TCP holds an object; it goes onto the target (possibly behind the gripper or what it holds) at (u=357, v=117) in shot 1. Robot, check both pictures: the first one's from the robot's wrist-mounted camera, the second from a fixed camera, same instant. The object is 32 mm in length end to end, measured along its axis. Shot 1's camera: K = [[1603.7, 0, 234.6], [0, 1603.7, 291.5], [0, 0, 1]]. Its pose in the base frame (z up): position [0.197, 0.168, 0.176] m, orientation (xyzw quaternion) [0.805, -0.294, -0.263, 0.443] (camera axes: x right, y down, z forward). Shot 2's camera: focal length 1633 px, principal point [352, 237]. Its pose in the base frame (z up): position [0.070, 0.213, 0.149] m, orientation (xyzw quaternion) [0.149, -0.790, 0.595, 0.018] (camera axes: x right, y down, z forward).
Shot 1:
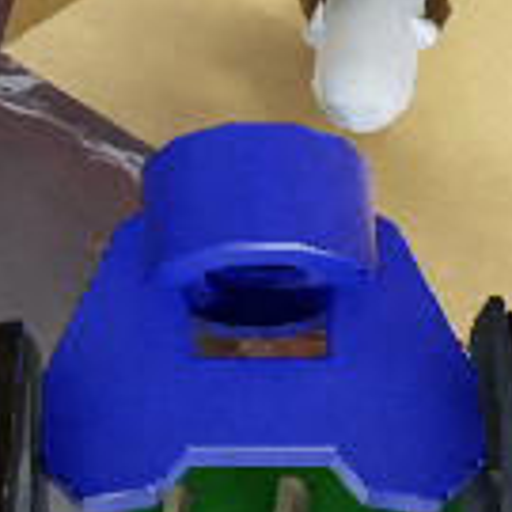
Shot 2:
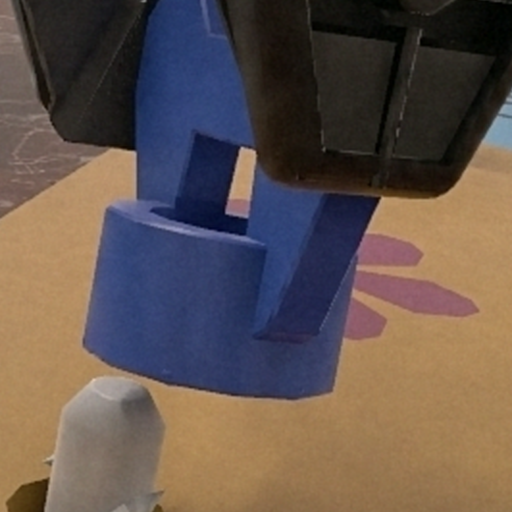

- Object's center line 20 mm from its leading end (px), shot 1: [259, 377]
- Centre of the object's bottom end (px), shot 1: [255, 174]
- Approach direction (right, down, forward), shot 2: [-0.21, 0.93, 0.29]
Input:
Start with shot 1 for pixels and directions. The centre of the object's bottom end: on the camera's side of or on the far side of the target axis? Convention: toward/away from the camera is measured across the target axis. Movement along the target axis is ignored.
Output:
Far side
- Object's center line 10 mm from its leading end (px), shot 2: [229, 251]
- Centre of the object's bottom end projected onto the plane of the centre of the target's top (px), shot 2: [197, 428]
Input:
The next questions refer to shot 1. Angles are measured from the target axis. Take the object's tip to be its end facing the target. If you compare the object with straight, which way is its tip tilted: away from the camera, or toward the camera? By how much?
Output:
Toward the camera, 4 degrees
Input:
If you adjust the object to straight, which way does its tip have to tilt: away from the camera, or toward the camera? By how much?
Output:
Away from the camera, 4 degrees
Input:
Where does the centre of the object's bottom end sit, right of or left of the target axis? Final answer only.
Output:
Left
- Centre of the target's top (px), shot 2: [120, 386]
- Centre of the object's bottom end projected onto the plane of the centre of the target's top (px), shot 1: [264, 125]
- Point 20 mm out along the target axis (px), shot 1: [327, 306]
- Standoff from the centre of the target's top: 5.6 mm
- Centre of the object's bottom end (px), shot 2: [208, 368]
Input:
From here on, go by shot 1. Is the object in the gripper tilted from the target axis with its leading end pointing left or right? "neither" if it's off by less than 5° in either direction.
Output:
Left
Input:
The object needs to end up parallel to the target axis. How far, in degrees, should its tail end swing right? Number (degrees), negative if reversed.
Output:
-10
